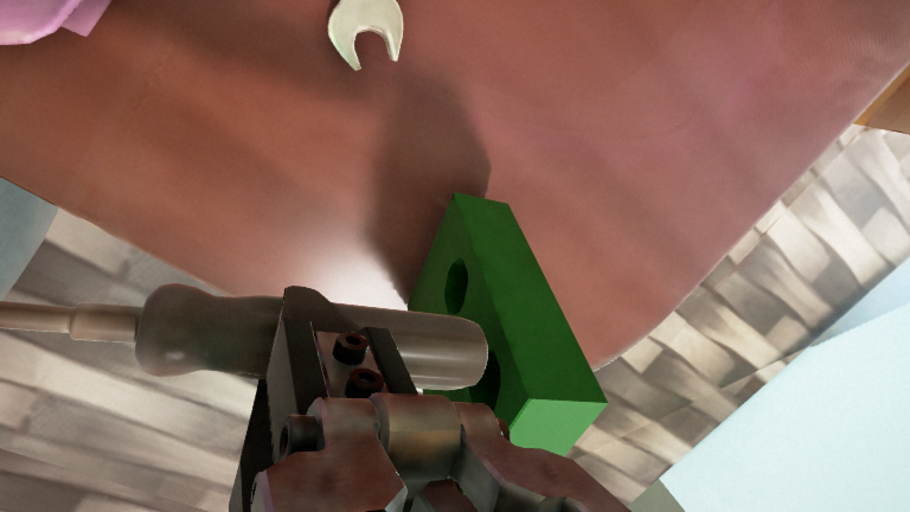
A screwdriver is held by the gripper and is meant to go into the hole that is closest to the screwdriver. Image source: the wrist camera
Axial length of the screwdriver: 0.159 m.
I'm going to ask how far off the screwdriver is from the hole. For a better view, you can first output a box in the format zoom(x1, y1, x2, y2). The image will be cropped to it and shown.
zoom(160, 72, 600, 512)
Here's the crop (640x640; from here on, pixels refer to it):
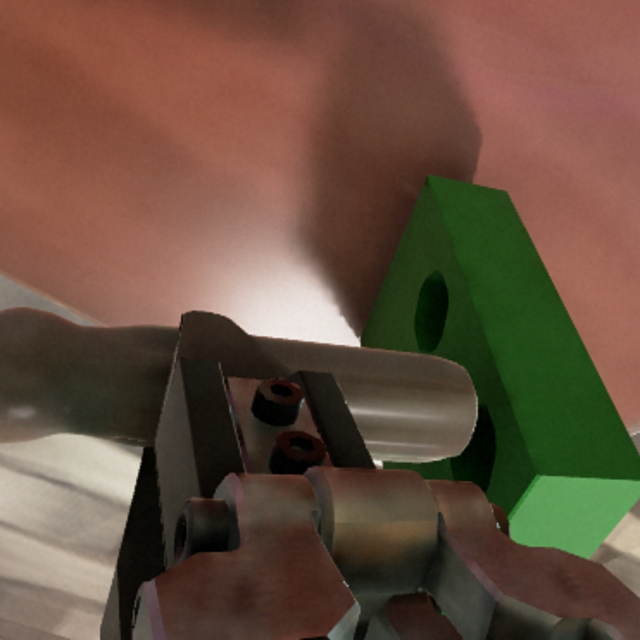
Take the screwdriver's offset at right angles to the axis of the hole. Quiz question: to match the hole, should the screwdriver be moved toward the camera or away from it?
Away from it
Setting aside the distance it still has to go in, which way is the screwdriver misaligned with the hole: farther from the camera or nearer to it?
Nearer
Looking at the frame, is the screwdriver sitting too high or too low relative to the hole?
Too high
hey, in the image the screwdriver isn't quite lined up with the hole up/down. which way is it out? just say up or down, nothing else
up
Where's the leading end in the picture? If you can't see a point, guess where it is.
[462, 411]
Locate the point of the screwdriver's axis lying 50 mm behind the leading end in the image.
[208, 389]
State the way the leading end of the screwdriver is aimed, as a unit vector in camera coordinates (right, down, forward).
[0.87, 0.16, 0.46]
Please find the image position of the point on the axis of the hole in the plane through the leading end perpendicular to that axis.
[437, 447]
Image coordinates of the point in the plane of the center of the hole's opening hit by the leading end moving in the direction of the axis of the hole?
[497, 414]
